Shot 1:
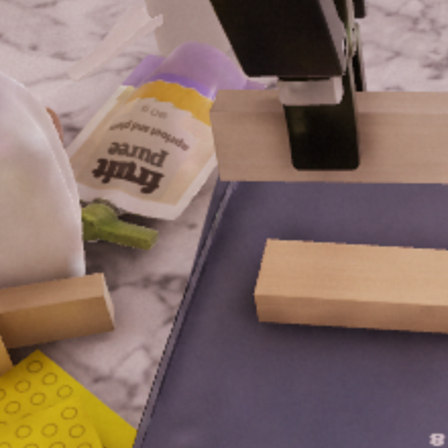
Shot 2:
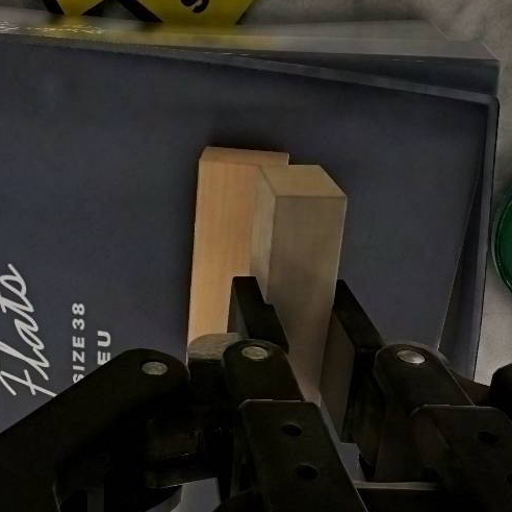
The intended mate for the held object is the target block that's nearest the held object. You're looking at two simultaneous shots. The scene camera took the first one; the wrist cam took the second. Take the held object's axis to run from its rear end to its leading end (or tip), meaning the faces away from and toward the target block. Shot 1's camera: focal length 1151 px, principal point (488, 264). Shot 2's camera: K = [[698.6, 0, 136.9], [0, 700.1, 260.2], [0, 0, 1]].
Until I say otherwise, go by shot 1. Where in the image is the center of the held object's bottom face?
(340, 170)
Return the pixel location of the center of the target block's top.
(372, 272)
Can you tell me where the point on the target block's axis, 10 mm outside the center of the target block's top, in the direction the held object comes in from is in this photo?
(371, 252)
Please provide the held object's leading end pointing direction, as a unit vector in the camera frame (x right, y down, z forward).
[0.00, 0.80, 0.60]
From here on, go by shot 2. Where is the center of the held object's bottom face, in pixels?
(275, 308)
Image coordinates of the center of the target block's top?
(232, 281)
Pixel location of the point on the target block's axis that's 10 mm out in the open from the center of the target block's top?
(228, 296)
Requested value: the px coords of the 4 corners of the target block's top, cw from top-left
(197, 157), (289, 165), (262, 389), (183, 377)
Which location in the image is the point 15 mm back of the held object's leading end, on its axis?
(285, 337)
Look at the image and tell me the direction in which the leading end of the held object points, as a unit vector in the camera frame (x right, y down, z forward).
[0.02, -0.38, 0.92]
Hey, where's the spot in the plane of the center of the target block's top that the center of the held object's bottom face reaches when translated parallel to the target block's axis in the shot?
(279, 255)
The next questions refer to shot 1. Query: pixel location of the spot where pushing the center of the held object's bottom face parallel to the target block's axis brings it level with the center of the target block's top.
(346, 241)
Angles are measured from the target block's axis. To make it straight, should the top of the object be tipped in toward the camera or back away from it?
It should be tipped 12 degrees in toward the camera.
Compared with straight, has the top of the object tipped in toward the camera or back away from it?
It has tipped 12 degrees back away from the camera.
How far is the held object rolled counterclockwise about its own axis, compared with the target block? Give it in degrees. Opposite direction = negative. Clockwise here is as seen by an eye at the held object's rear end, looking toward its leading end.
1
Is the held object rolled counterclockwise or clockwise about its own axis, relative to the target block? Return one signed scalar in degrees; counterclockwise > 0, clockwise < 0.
1
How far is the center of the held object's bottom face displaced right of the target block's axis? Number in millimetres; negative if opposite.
-8.1
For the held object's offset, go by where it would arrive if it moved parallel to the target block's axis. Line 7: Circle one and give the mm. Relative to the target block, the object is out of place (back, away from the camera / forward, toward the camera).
Back, away from the camera, 15.0 mm
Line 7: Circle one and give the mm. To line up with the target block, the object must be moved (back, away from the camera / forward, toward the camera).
Forward, toward the camera, 15.0 mm
